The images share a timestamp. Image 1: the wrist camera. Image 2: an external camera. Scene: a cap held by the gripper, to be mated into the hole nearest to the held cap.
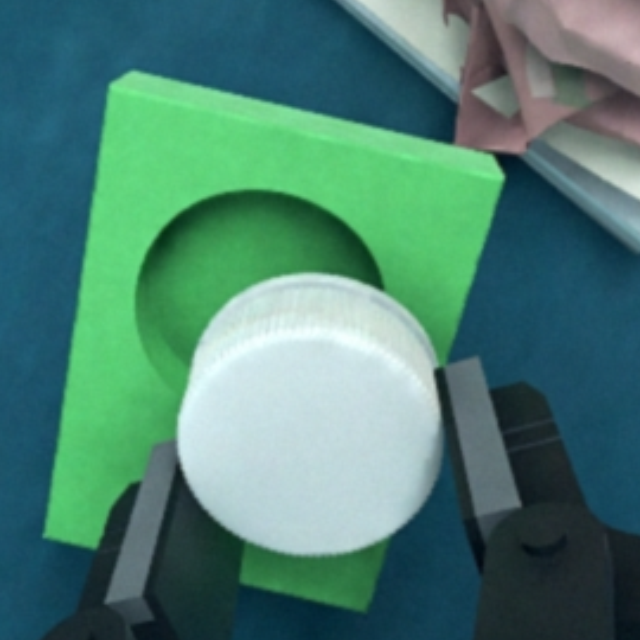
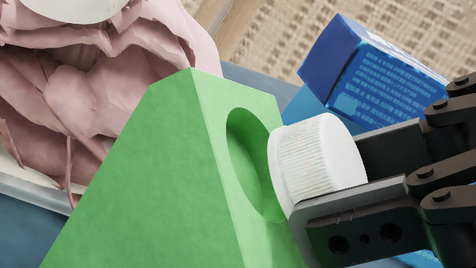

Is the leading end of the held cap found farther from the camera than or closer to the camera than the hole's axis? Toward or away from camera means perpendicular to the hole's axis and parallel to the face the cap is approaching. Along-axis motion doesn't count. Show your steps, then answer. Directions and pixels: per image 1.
Image 1: leading end at (314, 388), hole at (259, 313)
Image 2: leading end at (295, 183), hole at (259, 164)
Let g be the gap along the axis, d the offset away from image 1's camera, and s the offset to the right in image 1
s ≈ 10.4 mm
In image 1 it looks 8.7 mm out along the axis: 0.38 g + 0.92 d - 0.09 s = 8.7
In image 2 it looks 8.5 mm out along the axis: 0.92 g - 0.08 d + 0.38 s = 8.5
Solving: g = 5.7 mm, d = 8.1 mm
Final answer: farther
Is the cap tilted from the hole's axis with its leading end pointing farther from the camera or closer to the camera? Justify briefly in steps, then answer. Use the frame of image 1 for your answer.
If it were straight, the cap would be seen about 26° from end-on
It's seen about 28° from end-on
Its back end leans 28 - 26 = 2° farther from the camera, so its leading end points closer to the camera
Final answer: closer
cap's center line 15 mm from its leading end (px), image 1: (309, 439)
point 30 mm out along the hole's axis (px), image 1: (234, 400)
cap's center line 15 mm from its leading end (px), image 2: (337, 169)
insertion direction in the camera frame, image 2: [-0.85, 0.35, 0.40]
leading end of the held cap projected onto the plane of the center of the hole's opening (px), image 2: (280, 189)
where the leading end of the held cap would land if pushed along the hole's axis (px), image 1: (316, 373)
